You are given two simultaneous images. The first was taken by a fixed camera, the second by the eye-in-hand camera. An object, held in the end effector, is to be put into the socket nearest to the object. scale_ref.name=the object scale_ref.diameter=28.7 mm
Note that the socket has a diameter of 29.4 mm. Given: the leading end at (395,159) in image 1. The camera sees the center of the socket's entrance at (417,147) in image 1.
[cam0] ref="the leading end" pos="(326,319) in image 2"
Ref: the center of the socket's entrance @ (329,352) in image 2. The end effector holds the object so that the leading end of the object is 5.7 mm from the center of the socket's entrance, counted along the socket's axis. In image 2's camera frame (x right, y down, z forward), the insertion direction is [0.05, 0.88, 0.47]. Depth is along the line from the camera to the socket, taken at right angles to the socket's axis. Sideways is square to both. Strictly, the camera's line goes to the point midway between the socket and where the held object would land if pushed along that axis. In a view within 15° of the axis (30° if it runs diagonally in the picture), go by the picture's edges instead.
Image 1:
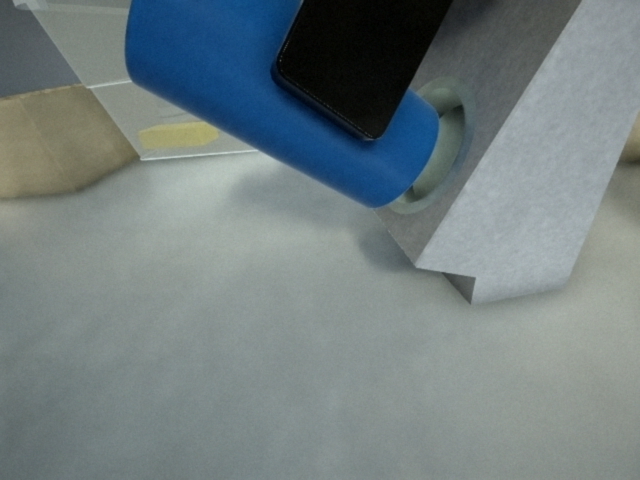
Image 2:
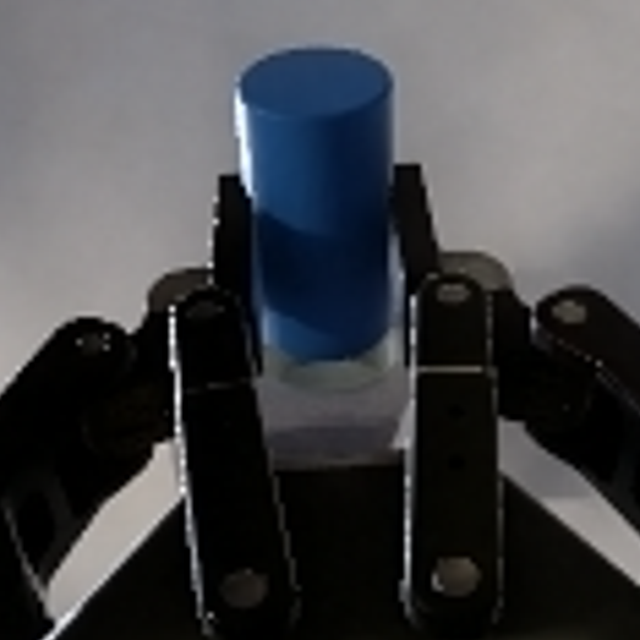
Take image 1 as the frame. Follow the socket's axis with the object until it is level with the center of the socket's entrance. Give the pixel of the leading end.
(412,164)
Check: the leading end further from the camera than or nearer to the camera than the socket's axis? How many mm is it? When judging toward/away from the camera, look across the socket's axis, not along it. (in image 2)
4.4 mm further
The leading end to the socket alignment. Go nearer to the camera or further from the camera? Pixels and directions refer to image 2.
Nearer
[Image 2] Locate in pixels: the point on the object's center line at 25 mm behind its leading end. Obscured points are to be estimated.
(321,224)
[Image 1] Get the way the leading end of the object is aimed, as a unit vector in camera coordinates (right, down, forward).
[0.84, 0.37, 0.40]
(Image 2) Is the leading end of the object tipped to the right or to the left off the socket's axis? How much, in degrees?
1° left
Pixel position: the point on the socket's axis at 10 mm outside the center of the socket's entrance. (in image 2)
(326,311)
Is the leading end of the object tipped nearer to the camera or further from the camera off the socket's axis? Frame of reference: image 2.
Further
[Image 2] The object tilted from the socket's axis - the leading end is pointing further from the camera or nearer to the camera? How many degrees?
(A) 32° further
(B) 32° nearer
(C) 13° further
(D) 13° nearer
C
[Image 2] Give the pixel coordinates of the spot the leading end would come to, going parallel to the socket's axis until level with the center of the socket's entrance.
(328,342)
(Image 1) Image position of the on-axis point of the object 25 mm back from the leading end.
(312,105)
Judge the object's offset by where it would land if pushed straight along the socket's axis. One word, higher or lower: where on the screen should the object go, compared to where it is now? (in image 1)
higher
